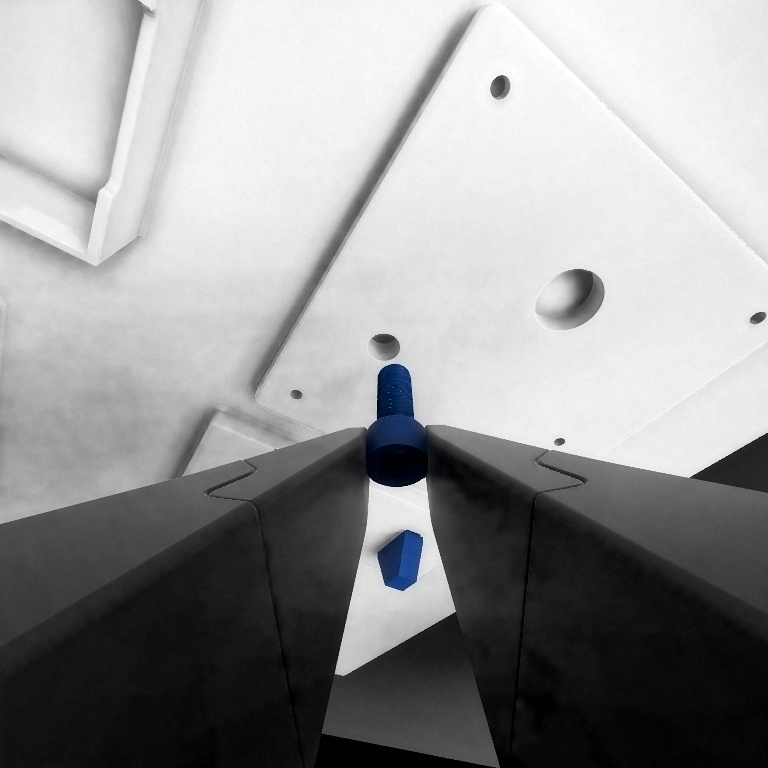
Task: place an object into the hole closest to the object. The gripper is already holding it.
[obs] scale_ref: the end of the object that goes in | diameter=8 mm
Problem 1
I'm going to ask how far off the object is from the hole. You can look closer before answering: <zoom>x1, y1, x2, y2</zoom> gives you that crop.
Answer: <zoom>280, 260, 480, 460</zoom>
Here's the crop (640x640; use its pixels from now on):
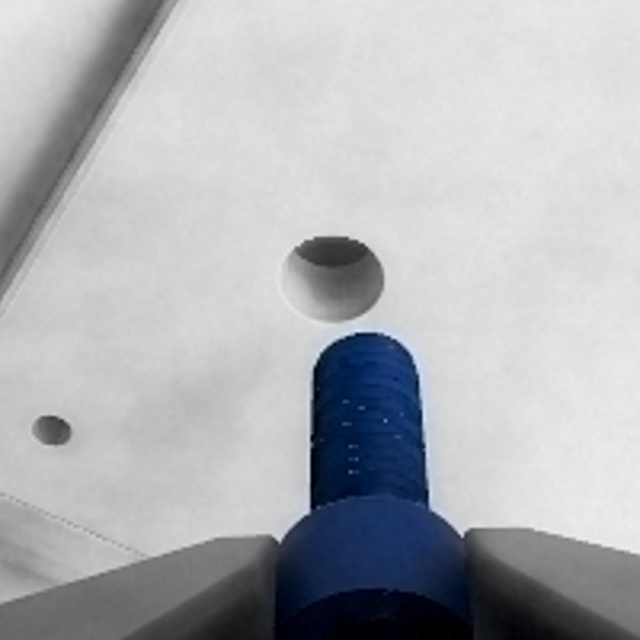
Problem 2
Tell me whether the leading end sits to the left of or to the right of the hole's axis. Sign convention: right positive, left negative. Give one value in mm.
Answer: 2.8
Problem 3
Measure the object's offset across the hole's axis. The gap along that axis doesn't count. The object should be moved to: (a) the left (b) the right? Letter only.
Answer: a
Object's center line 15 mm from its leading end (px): [369, 511]
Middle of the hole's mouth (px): [331, 281]
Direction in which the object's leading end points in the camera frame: [0.00, -0.62, 0.79]
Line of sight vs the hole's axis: 33 degrees
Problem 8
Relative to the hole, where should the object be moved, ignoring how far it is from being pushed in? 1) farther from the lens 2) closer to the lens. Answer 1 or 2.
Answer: 1
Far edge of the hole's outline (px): [331, 323]
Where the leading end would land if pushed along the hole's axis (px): [363, 254]
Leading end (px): [365, 375]
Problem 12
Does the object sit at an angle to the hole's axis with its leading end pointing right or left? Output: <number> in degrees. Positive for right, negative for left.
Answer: 0
